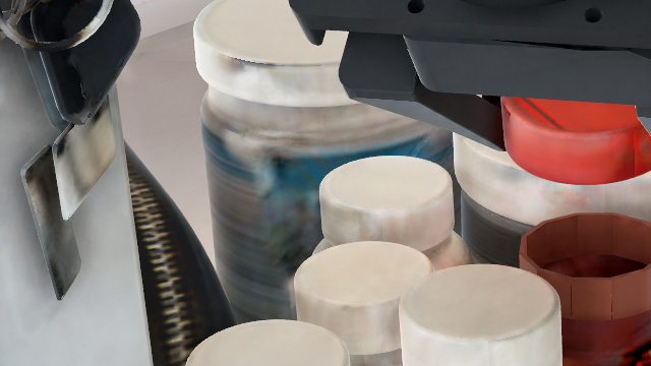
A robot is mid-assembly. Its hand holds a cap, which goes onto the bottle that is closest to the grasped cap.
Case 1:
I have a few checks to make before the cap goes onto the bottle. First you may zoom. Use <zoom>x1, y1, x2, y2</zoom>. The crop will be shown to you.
<zoom>351, 30, 651, 330</zoom>
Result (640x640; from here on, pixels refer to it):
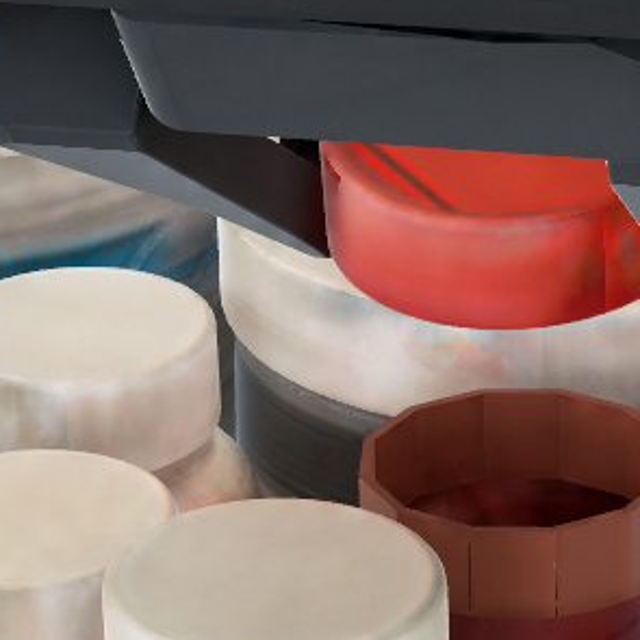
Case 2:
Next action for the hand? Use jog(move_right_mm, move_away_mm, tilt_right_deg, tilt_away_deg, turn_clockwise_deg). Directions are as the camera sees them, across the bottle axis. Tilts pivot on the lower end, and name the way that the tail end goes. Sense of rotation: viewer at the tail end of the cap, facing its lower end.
jog(-0.2, 0.6, 2, 8, 0)
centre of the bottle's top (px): (517, 457)
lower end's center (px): (514, 231)
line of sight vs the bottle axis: 63°
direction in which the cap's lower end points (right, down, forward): [0.12, 0.84, 0.54]
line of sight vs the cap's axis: 58°
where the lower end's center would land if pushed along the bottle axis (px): (518, 459)
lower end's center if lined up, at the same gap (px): (512, 230)
